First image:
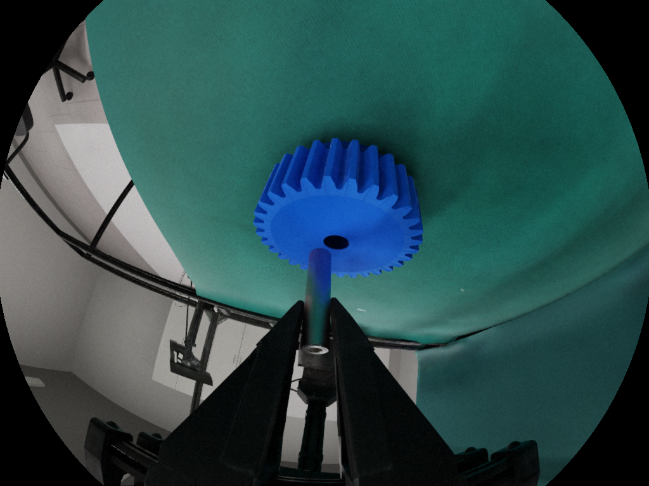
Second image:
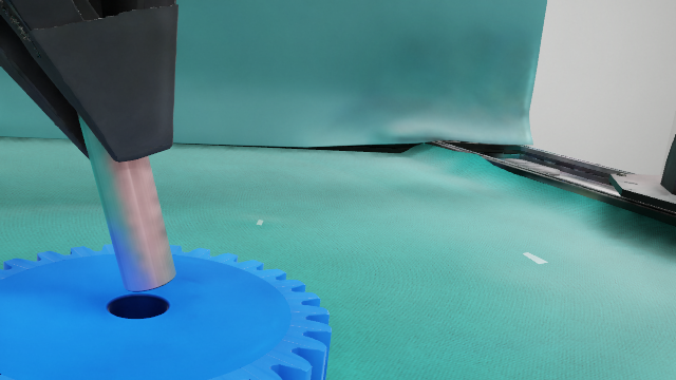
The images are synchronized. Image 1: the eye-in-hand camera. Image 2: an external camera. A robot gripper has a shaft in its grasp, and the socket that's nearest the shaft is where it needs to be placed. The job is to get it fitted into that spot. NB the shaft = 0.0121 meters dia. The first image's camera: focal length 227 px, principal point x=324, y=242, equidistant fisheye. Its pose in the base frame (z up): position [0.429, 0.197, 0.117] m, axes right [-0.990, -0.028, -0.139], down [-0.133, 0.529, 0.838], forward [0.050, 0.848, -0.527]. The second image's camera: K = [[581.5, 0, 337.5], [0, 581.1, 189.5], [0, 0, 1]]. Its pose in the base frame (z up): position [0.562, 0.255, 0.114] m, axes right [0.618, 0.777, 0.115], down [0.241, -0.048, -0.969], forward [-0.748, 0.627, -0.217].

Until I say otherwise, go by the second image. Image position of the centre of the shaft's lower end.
x=150, y=280
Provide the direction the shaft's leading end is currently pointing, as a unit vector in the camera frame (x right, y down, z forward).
[0.14, 0.95, 0.29]
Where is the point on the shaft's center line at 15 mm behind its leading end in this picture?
x=135, y=221
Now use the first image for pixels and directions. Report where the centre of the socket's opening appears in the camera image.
x=336, y=242
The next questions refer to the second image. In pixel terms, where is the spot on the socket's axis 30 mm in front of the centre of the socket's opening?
x=143, y=189
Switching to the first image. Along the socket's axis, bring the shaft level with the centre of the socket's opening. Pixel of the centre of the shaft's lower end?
x=322, y=240
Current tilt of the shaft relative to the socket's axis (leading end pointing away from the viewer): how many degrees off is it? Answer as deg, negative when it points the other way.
14
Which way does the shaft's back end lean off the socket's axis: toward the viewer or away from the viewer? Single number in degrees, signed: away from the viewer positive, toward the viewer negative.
-14
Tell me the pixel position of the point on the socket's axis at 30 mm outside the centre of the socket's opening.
x=329, y=292
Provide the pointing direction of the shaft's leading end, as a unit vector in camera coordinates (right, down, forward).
[0.03, -0.70, 0.72]
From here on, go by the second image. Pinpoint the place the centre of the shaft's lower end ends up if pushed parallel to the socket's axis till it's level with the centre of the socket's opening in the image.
x=148, y=318
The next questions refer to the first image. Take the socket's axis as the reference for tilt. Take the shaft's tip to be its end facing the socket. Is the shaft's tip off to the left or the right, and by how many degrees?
The left, 5°
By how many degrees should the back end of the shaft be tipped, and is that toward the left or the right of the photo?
5°, toward the left.
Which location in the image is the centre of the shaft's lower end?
x=320, y=255
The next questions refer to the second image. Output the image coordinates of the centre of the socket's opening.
x=138, y=305
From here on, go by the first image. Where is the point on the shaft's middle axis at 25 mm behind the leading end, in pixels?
x=318, y=293
